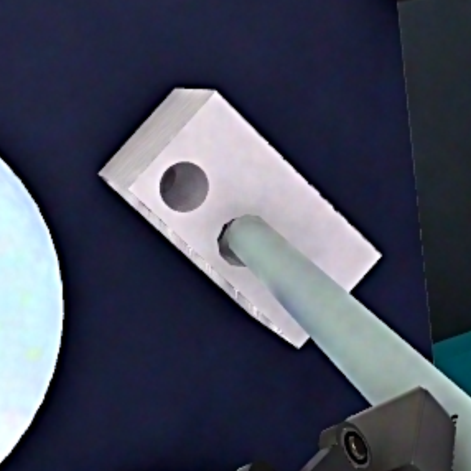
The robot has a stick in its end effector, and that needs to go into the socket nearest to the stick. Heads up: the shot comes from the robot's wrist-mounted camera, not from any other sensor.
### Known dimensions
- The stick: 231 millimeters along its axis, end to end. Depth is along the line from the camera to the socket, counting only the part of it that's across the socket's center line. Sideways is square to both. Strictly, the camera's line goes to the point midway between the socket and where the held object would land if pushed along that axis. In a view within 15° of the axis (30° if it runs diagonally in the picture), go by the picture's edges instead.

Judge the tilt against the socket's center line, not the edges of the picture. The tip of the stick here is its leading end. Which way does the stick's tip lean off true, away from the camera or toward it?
Away
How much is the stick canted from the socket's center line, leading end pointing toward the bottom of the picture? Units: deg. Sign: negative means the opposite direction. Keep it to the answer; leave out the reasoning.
-5.9
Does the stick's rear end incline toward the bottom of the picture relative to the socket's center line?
yes
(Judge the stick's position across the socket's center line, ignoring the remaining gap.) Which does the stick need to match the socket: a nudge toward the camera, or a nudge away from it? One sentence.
It needs a nudge away from the camera.
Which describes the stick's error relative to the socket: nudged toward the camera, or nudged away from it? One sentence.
It's nudged toward the camera.
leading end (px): (248, 235)
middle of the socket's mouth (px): (242, 241)
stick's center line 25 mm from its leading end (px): (270, 256)
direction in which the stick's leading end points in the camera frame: [-0.13, -0.23, 0.96]
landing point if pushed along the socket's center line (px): (241, 232)
